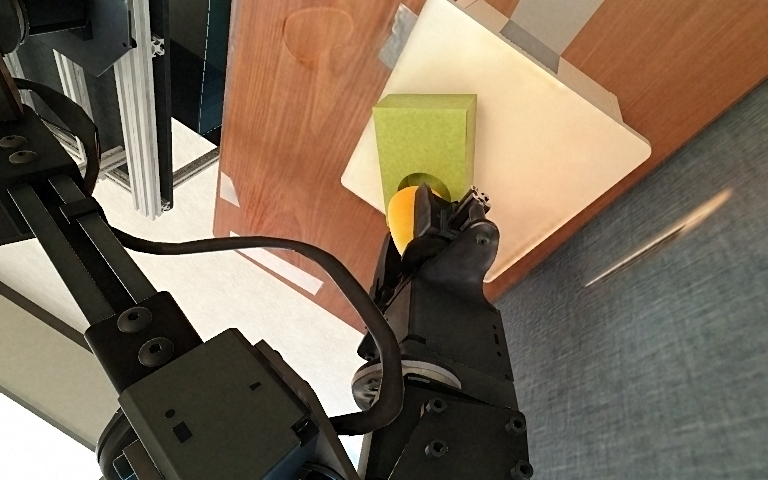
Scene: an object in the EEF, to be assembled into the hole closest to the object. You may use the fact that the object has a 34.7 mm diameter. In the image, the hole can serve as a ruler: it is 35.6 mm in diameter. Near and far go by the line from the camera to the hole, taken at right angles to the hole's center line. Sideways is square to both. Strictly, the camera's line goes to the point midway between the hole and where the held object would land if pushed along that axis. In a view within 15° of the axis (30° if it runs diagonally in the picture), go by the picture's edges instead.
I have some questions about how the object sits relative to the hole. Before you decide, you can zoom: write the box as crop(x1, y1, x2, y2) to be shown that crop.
crop(380, 150, 480, 250)
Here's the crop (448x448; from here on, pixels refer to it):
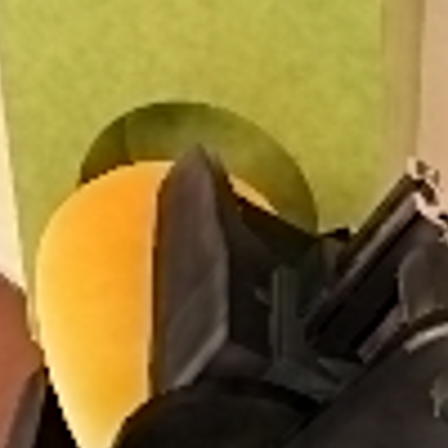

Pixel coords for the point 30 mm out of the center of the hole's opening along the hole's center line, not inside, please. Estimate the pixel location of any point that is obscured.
(124, 332)

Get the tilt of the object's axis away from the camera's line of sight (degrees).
34°

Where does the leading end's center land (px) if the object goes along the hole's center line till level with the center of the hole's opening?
(198, 213)

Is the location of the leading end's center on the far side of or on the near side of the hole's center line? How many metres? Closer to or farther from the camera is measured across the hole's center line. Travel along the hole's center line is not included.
Near side, 0.0005 m

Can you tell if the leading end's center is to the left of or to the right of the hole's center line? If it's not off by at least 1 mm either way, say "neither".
neither

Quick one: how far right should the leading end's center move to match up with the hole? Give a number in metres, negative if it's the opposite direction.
-0.0004

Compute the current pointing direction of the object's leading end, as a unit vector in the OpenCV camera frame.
[0.08, -0.62, 0.78]

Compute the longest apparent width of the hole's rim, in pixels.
250 px

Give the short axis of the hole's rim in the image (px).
204 px

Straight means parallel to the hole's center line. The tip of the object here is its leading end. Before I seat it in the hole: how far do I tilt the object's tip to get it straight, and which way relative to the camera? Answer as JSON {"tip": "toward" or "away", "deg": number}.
{"tip": "toward", "deg": 8}

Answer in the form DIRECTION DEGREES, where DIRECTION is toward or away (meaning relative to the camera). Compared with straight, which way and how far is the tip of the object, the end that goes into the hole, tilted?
away 8

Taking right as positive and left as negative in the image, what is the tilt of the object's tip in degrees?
-16°

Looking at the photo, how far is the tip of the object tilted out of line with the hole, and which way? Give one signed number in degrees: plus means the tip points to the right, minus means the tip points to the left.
-16°

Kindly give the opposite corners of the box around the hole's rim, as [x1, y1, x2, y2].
[77, 101, 318, 317]

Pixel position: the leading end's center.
(165, 270)
